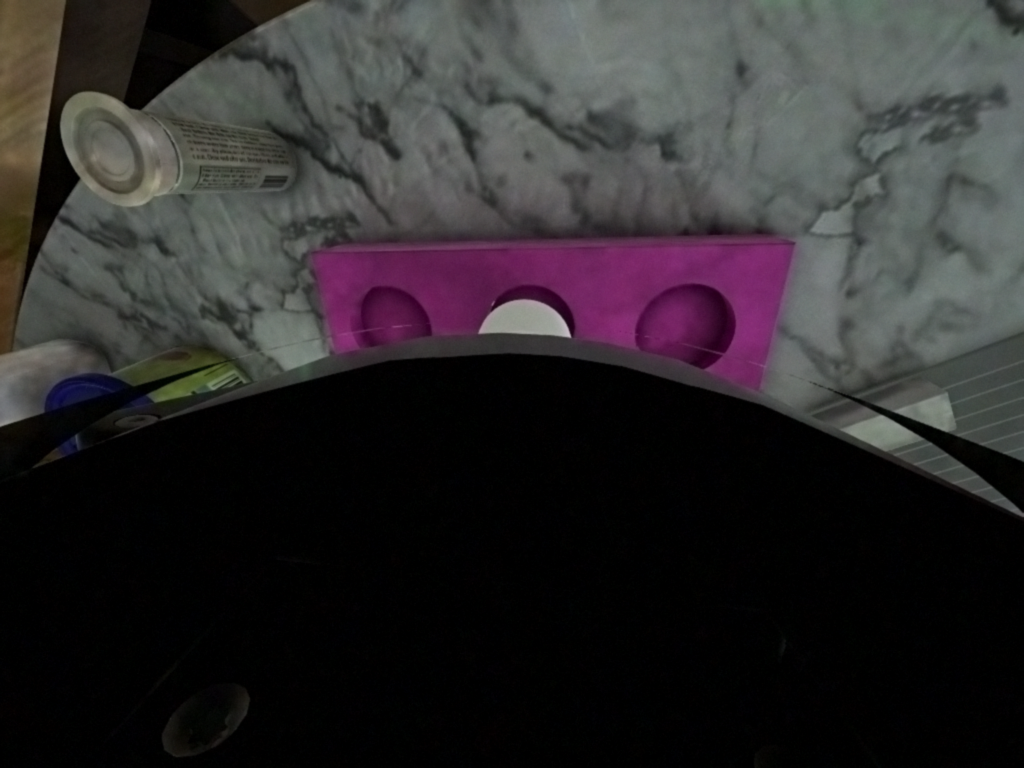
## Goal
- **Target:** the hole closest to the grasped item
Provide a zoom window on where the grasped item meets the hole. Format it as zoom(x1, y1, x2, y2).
zoom(430, 230, 590, 390)
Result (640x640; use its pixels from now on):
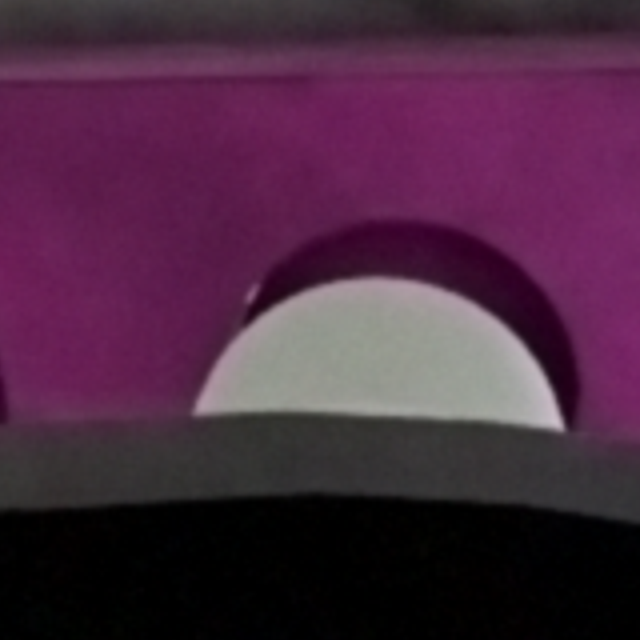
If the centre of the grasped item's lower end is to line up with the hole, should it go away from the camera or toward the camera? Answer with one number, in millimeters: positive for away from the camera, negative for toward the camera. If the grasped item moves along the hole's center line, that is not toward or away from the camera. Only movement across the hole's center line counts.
-1.9
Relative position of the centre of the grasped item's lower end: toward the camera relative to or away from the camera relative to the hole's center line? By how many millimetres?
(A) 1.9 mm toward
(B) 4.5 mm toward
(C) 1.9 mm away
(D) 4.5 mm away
C
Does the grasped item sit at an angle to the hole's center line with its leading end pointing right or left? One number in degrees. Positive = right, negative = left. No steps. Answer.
-5.6
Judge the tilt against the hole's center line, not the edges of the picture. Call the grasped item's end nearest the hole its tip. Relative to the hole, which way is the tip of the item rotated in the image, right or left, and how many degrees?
Left, 5.6 degrees
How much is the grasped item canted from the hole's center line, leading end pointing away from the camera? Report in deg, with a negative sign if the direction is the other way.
1.9
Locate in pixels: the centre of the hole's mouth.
[397, 400]
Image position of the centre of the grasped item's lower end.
[376, 461]
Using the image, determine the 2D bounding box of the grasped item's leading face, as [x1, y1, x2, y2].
[190, 275, 564, 630]
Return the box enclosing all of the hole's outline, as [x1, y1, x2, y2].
[221, 218, 579, 565]
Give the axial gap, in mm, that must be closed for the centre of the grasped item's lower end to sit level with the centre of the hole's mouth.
17.2 mm
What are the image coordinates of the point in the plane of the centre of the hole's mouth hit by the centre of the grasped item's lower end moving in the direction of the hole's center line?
[393, 413]
